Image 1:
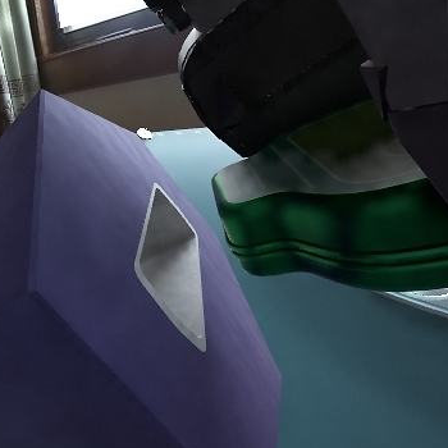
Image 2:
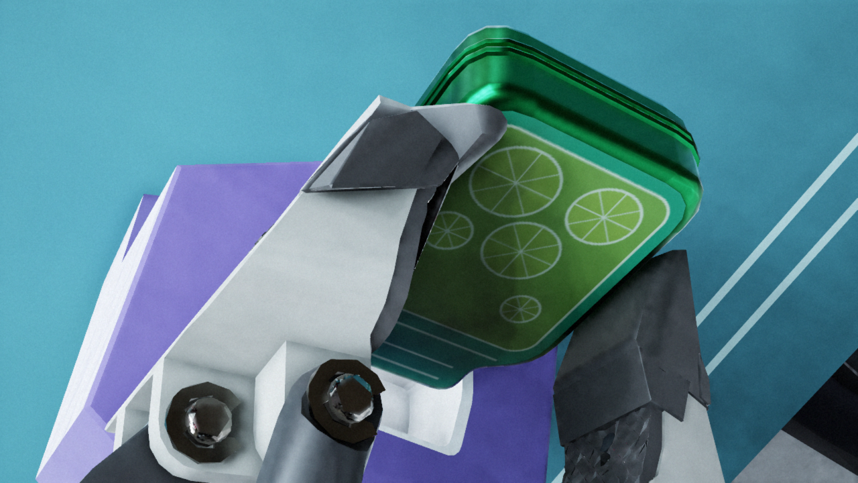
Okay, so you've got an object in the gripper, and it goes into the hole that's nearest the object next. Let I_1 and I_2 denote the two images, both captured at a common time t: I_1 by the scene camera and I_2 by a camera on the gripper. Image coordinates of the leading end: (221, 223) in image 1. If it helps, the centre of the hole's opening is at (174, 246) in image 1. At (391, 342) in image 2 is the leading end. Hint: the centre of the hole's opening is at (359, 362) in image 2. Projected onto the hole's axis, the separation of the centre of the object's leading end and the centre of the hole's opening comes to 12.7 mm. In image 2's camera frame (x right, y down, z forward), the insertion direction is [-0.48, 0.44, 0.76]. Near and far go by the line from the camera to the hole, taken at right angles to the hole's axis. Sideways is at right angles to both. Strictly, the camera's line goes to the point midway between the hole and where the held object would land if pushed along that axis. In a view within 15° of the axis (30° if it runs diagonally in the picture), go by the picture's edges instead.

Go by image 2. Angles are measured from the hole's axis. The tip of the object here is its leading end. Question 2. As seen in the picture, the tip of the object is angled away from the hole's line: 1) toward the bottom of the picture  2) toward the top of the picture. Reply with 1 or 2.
1
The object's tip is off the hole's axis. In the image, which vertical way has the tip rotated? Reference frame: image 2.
Down
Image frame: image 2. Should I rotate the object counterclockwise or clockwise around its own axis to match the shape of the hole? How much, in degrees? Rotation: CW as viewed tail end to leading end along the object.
clockwise, 2°
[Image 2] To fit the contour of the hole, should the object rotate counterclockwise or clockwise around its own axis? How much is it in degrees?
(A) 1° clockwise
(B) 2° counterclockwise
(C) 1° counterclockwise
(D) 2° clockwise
D
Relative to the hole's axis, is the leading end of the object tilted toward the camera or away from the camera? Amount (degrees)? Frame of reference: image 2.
toward, 10°
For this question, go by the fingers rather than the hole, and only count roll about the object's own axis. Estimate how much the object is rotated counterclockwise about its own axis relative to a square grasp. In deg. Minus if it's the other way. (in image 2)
1
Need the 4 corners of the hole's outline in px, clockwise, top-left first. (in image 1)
(156, 184), (195, 232), (203, 347), (137, 271)
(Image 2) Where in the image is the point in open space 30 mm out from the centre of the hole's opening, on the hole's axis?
(433, 301)
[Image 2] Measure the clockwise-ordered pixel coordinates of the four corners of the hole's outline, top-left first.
(263, 272), (467, 356), (453, 451), (234, 370)
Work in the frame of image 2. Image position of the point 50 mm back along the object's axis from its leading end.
(548, 164)
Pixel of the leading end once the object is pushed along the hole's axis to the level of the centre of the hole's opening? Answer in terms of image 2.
(361, 366)
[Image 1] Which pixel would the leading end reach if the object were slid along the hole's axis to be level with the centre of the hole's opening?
(173, 246)
